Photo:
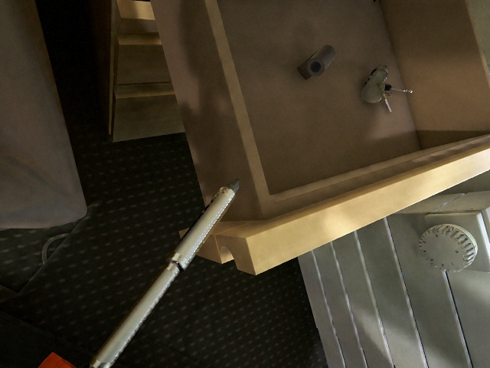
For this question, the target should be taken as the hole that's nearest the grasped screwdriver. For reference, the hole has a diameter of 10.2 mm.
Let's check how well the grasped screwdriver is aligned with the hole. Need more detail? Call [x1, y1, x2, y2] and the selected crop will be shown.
[110, 30, 350, 270]
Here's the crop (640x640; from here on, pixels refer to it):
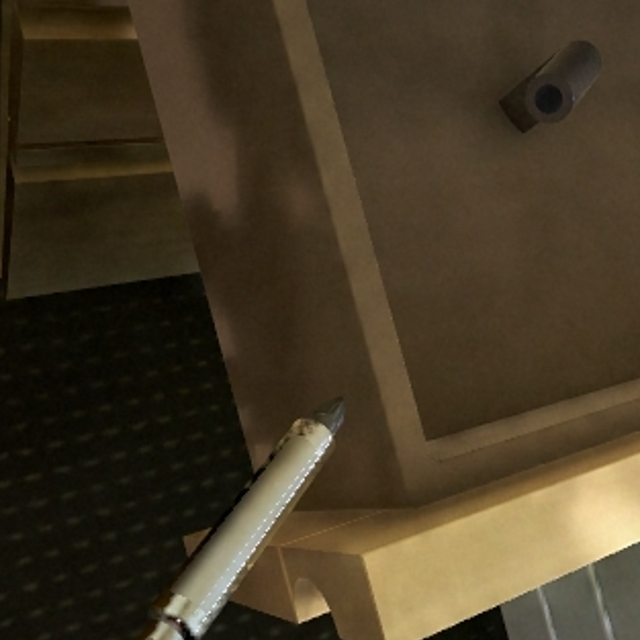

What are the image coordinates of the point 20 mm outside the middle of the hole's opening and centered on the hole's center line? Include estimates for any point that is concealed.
x=528, y=123

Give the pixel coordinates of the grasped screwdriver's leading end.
x=343, y=397

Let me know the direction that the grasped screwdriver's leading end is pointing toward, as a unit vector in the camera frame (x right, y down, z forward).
[0.44, -0.62, 0.65]

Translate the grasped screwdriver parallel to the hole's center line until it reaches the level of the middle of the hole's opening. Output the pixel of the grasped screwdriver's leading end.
x=578, y=99

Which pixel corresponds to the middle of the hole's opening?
x=548, y=99

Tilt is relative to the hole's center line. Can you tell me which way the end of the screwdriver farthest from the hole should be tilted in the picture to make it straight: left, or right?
Left

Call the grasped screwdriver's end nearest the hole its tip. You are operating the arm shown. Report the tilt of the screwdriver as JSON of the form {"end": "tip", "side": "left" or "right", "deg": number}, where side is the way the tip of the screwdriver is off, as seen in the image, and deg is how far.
{"end": "tip", "side": "left", "deg": 3.0}

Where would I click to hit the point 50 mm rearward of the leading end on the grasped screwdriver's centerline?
x=207, y=579

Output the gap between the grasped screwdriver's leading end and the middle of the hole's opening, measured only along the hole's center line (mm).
160.5 mm
